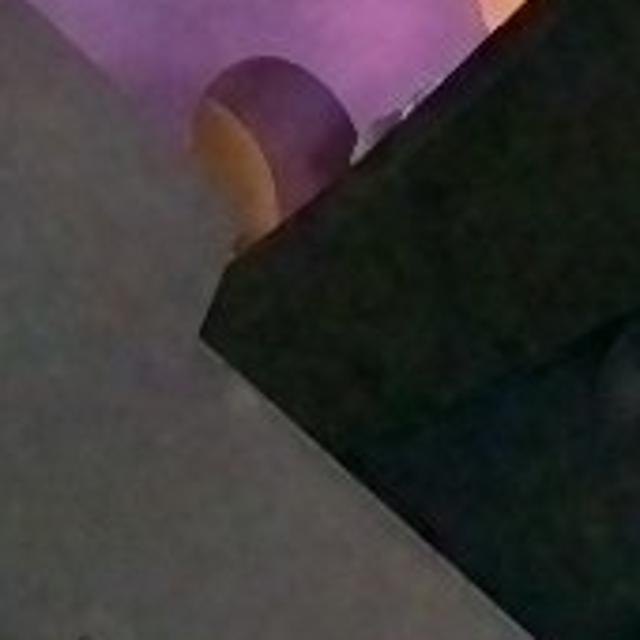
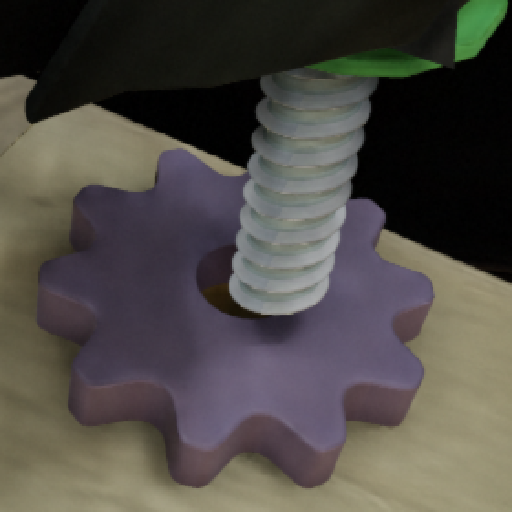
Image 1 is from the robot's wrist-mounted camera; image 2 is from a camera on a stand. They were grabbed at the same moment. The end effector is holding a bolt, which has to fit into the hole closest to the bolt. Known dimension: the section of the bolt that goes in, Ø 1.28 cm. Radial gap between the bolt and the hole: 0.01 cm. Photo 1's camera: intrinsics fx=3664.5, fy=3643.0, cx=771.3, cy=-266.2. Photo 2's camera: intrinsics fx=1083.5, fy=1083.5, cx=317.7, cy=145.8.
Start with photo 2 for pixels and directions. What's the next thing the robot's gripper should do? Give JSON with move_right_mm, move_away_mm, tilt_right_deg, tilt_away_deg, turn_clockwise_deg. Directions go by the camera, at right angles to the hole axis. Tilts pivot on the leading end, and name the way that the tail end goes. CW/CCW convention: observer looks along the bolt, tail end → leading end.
{"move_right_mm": -3.7, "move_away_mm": 5.4, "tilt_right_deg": 3, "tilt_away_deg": -1, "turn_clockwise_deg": 0}
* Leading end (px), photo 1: [416, 202]
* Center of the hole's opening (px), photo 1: [282, 167]
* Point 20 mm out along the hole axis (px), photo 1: [518, 84]
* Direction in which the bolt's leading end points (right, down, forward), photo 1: [-0.69, 0.29, 0.66]
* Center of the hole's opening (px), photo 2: [245, 279]
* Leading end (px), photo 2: [271, 293]
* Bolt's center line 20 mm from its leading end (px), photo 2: [294, 176]
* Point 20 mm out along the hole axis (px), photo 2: [273, 171]
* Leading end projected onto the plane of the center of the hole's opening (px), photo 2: [264, 316]
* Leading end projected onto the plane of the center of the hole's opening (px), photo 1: [364, 219]
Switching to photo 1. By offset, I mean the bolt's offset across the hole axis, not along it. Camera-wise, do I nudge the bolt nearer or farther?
nearer
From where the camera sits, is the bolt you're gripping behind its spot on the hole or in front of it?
Behind
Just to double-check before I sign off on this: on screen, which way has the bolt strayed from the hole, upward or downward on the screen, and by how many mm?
Downward, 4.5 mm
